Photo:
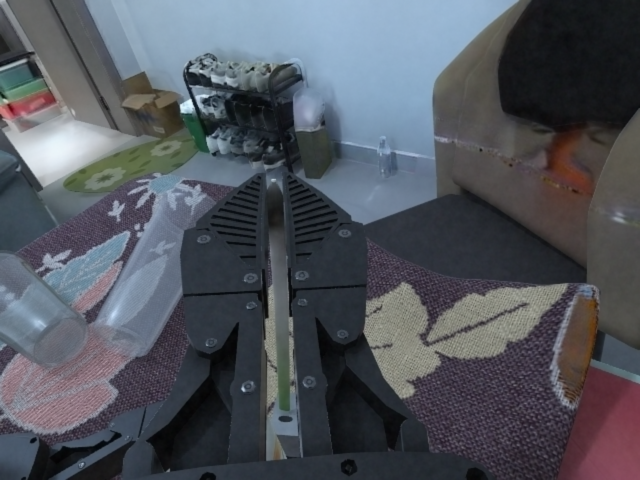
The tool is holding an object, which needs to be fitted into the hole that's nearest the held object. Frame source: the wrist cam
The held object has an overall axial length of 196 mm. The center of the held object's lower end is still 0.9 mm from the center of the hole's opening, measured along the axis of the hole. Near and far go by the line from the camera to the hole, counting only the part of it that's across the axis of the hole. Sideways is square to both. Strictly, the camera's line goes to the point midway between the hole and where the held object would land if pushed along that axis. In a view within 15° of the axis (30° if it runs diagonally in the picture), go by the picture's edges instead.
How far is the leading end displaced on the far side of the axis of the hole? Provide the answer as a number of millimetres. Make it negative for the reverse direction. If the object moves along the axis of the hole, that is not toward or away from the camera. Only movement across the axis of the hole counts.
+6.3

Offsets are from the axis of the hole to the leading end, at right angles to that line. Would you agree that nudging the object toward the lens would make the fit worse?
No

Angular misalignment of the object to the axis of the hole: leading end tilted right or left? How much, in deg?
Left, 11 deg

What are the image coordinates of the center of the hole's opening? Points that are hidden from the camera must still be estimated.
[285, 419]

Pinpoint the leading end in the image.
[284, 409]

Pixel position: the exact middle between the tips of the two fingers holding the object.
[275, 199]

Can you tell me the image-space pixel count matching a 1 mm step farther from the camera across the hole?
1.3

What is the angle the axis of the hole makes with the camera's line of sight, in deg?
29 deg

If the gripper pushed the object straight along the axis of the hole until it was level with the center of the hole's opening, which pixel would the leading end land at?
[284, 410]

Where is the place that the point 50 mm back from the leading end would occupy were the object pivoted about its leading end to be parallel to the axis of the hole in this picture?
[268, 373]

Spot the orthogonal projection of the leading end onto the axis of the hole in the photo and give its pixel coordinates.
[285, 418]
